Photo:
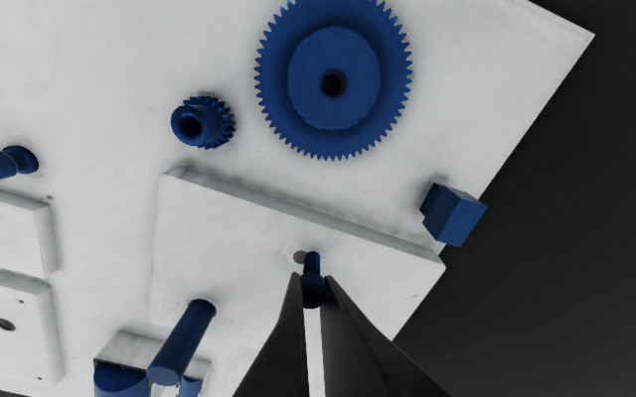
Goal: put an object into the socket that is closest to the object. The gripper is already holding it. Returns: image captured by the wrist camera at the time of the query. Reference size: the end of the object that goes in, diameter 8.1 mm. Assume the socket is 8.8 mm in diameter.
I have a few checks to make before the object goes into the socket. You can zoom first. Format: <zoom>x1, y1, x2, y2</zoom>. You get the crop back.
<zoom>260, 200, 360, 300</zoom>
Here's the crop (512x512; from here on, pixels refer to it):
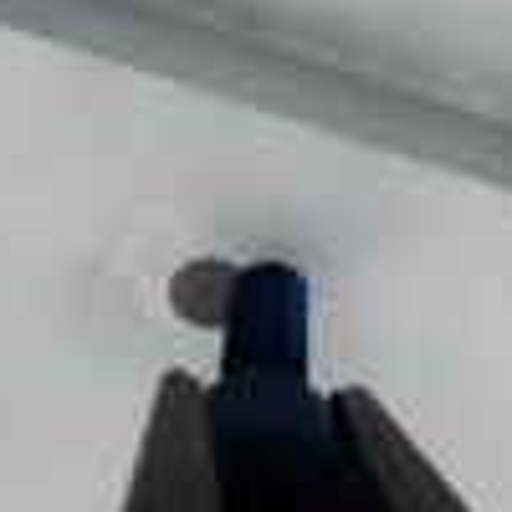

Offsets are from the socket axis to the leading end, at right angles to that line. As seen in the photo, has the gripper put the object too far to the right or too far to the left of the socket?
It has put it too far to the right.

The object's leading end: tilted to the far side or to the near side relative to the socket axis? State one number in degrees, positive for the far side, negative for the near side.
5

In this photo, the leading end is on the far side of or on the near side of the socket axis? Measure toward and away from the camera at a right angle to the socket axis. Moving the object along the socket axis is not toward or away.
near side

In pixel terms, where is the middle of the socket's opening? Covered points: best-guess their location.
[211, 294]

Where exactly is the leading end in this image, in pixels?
[269, 292]

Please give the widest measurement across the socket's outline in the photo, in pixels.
87

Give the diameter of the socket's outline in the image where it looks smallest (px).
70

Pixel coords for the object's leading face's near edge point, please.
[273, 257]

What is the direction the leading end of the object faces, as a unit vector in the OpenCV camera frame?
[0.01, -0.33, 0.94]

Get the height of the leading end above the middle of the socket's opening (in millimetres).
1.7

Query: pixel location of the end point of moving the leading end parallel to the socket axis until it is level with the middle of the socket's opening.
[269, 282]
